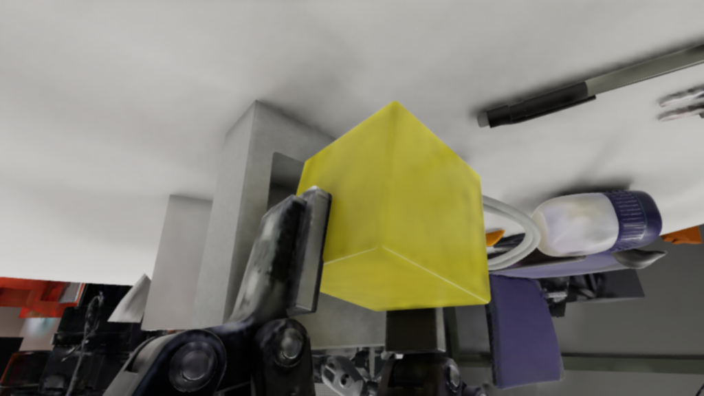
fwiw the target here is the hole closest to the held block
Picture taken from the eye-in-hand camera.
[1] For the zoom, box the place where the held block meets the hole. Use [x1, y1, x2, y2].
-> [150, 46, 500, 396]
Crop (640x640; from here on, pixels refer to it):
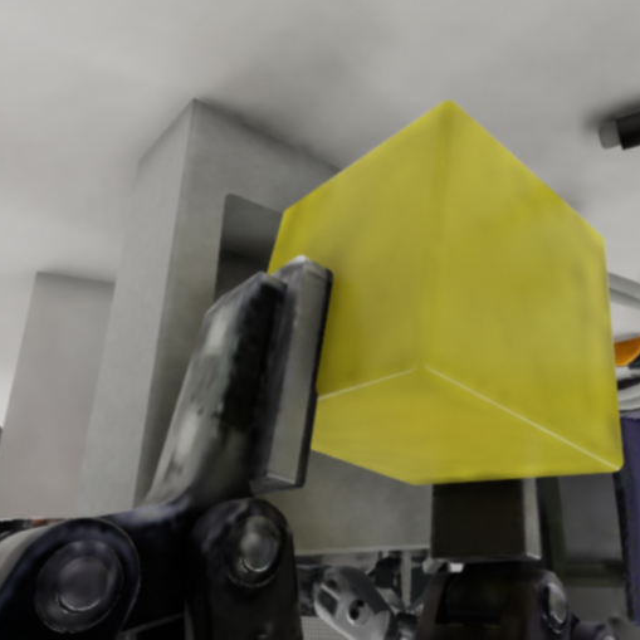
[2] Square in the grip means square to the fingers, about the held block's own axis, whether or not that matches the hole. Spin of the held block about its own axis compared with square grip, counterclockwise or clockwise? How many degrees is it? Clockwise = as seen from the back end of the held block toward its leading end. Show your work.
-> Across its leading end, its midline runs from (328, 457) to (364, 258)
Square in the fingers, that would run from (329, 457) to (363, 258)
So it's rolled about 1° clockwise
Answer: Clockwise, 1°
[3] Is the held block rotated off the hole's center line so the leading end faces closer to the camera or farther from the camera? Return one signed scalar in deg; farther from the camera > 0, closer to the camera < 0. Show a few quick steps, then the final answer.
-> If it were straight, the held block would be seen about 42° from end-on
It's seen about 42° from end-on
Its back end leans 42 - 42 = 0°
Answer: 0
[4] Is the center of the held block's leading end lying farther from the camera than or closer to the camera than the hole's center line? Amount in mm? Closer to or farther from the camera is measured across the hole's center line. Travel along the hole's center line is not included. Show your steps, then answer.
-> Leading end at (348, 348), hole at (305, 309)
Gap along the axis ≈ 18.7 mm
Pushed straight in, it lands at (300, 364)
Its miss has a component of 24.3 px closer to the camera
Scale that way ≈ 3.13 px/mm
Offset = 24.3 / 3.13 = 7.8 mm
Answer: Closer, 7.8 mm
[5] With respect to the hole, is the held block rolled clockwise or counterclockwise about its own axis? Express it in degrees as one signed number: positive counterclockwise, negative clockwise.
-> -12
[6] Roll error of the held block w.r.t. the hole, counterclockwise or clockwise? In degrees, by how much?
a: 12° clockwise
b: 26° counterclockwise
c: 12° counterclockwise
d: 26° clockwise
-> a
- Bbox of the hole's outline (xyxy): [203, 191, 379, 418]
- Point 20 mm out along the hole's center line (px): (355, 287)
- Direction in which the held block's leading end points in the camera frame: [-0.66, 0.30, 0.69]
